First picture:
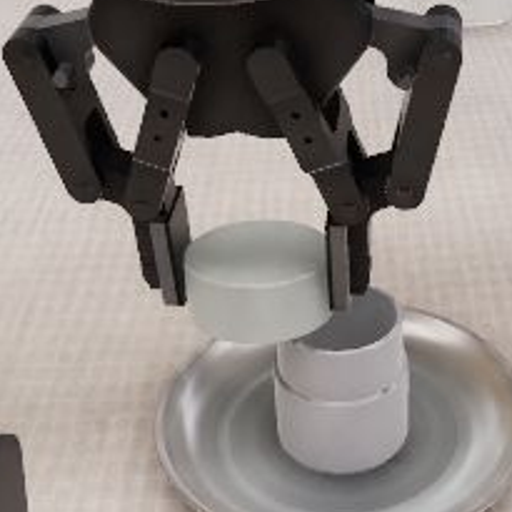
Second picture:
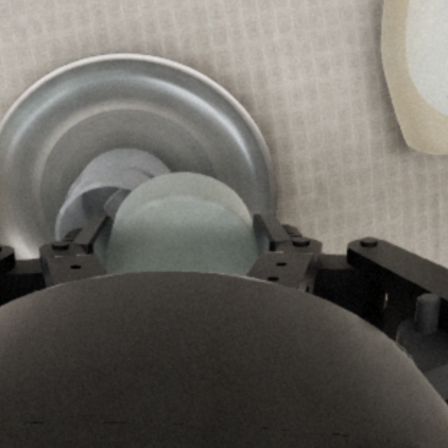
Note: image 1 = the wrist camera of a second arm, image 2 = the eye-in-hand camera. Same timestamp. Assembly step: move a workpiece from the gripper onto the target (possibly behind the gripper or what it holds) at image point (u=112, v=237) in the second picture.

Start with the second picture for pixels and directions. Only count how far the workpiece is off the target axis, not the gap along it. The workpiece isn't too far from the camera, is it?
No, it isn't.

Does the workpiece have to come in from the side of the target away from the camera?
No

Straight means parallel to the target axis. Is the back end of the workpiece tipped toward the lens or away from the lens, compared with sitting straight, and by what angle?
Away from the lens, 6°

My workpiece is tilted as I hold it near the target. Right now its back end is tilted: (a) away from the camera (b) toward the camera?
a

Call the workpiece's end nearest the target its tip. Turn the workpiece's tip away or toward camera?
away

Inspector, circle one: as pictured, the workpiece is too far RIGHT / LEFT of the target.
Right

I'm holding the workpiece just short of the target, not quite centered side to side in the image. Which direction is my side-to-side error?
Rightward.

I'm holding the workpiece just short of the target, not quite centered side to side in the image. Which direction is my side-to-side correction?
Leftward.
